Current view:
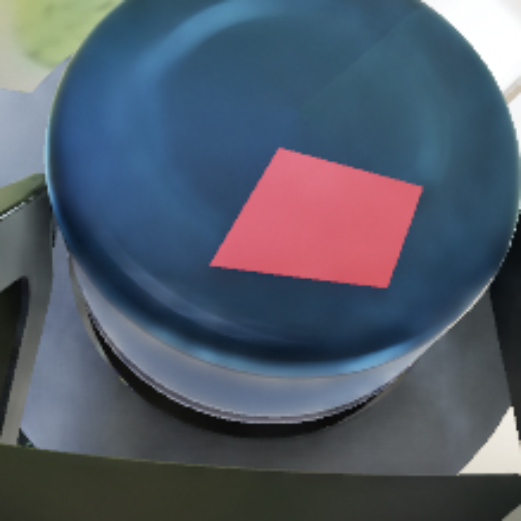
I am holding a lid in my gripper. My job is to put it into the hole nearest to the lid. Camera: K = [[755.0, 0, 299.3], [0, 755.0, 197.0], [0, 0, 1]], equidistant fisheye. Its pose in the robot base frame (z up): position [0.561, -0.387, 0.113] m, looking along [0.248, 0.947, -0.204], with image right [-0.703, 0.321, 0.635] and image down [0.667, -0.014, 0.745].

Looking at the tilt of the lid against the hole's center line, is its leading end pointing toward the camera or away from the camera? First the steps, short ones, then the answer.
If it were straight, the lid would be seen about 17° from end-on
It's seen about 26° from end-on
Its rear end leans 26 - 17 = 9° away from the camera, so its leading end points toward the camera
Answer: toward
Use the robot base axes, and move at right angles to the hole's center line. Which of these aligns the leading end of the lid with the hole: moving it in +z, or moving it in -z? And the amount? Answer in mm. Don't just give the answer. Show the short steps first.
Move right ≈ -0.6 mm, along [-0.55, 0.35, 0.76]
Move away from the camera ≈ 0.6 mm, along [-0.64, 0.40, -0.65]
z: -0.6 × 0.76 + 0.6 × -0.65 = -0.8 mm
Answer: -z, 0.8 mm
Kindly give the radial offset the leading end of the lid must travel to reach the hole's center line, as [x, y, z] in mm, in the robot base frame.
[-0.1, 0.0, -0.8]
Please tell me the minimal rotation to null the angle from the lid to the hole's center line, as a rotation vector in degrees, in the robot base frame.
[-4, 2, 7]
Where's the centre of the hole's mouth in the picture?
x=262, y=240
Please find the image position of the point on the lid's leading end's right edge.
x=449, y=271
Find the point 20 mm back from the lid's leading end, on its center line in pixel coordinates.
x=279, y=181
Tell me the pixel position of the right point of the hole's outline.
x=450, y=275
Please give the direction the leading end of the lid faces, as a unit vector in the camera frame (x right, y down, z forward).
[-0.15, 0.47, 0.87]
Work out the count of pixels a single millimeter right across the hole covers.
5.2
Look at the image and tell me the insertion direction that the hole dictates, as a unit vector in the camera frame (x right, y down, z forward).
[-0.10, 0.34, 0.93]
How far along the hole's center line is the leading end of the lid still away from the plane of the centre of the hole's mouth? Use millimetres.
6.2 mm
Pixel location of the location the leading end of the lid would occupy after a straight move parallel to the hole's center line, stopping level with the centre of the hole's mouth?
x=264, y=244
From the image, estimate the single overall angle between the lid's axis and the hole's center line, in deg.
9 degrees
